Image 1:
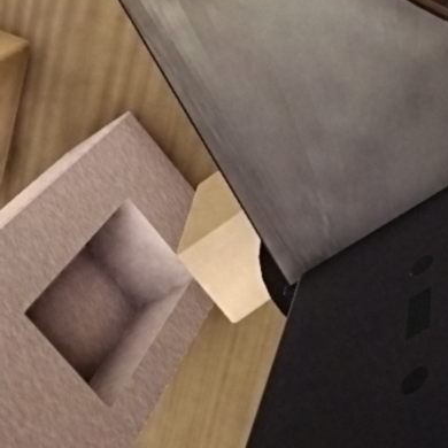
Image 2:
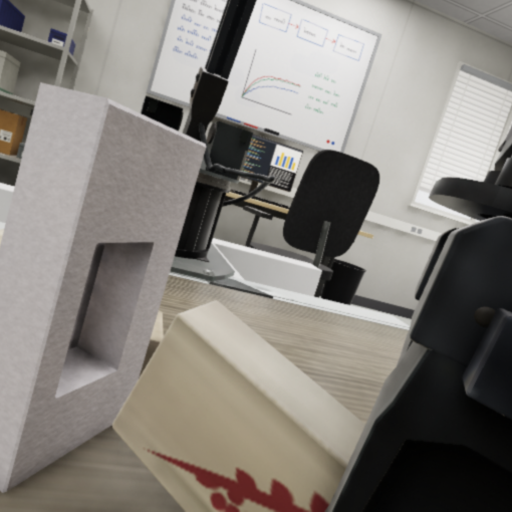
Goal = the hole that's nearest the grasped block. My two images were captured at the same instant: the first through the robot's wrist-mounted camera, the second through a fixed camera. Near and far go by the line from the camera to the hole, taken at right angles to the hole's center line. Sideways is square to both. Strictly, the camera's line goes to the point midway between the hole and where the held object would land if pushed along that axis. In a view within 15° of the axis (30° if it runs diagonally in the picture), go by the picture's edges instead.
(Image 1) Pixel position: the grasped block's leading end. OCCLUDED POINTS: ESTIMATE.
(213, 249)
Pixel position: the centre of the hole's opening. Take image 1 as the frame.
(119, 292)
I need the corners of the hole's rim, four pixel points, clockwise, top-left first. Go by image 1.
(128, 197), (194, 276), (110, 409), (23, 313)
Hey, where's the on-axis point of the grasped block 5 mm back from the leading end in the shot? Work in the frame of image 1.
(238, 232)
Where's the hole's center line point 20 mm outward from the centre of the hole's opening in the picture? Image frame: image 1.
(207, 238)
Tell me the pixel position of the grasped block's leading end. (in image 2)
(164, 360)
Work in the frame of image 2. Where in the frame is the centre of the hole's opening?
(108, 314)
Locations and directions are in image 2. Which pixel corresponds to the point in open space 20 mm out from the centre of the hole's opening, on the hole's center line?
(180, 352)
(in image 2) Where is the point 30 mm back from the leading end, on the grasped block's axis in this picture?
(282, 476)
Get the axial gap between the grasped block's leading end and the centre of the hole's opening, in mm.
18.3 mm
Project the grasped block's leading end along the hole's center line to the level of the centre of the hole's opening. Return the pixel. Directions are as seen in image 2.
(98, 324)
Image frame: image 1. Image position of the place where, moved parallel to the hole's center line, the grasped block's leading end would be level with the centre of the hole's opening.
(134, 297)
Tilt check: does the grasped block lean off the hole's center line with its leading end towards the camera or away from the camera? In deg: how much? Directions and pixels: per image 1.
towards, 16 degrees
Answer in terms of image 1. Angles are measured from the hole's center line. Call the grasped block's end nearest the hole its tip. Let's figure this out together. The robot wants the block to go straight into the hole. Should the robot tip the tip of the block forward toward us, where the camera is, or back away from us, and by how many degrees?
Back away from us, 16 degrees.
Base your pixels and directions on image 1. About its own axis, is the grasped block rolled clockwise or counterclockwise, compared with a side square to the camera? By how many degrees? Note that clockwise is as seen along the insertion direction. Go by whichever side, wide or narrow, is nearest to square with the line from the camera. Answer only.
counterclockwise, 18 degrees
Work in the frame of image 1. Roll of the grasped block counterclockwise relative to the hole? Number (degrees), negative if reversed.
3
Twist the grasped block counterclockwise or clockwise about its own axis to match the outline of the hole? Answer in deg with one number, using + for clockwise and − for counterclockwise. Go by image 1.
3
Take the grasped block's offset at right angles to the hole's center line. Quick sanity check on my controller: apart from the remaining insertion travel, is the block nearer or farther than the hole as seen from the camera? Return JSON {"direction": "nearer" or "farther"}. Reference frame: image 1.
{"direction": "farther"}
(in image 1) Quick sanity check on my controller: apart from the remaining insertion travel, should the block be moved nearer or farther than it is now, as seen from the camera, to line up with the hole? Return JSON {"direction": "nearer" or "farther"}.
{"direction": "nearer"}
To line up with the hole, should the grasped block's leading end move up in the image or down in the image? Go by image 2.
up
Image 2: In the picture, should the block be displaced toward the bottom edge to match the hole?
No
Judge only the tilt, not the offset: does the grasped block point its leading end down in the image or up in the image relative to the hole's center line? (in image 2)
up
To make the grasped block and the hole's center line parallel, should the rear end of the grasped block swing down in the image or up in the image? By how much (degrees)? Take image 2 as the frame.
up, 15 degrees
